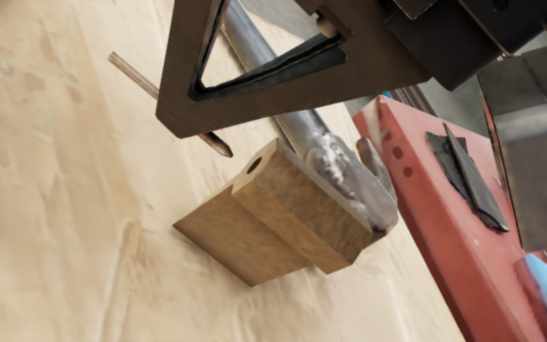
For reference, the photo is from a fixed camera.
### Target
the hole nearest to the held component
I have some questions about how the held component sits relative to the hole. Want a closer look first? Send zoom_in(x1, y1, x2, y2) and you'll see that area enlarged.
zoom_in(180, 100, 280, 200)
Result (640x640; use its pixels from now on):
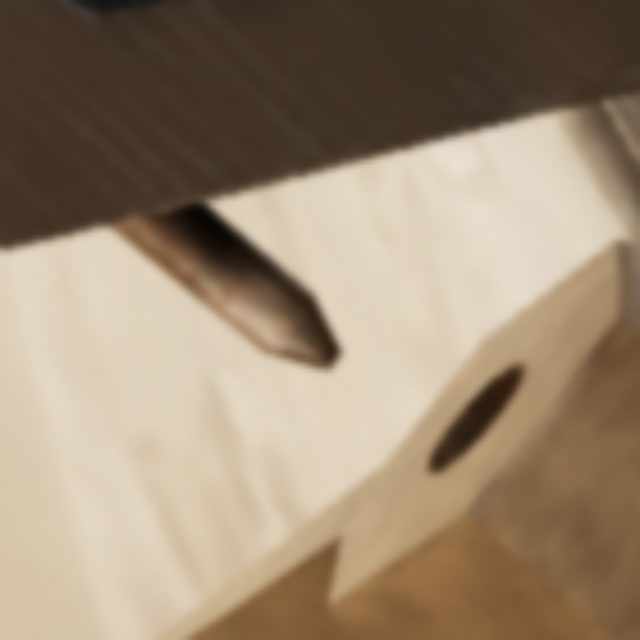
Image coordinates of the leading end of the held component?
[335, 361]
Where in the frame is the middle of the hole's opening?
[475, 418]
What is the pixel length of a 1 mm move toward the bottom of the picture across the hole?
19.6
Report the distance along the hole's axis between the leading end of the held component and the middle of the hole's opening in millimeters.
7.0 mm
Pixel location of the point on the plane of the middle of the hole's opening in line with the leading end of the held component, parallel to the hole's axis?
[438, 449]
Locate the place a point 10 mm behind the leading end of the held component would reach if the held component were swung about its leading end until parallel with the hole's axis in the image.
[185, 234]
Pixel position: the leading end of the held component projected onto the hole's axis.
[371, 330]
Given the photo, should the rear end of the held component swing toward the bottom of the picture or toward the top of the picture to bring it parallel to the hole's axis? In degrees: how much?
up, 1°
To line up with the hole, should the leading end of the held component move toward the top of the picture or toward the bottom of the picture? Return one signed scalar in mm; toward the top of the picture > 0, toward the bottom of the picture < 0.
2.4
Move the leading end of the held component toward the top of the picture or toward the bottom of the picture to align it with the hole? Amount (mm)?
up, 2.4 mm
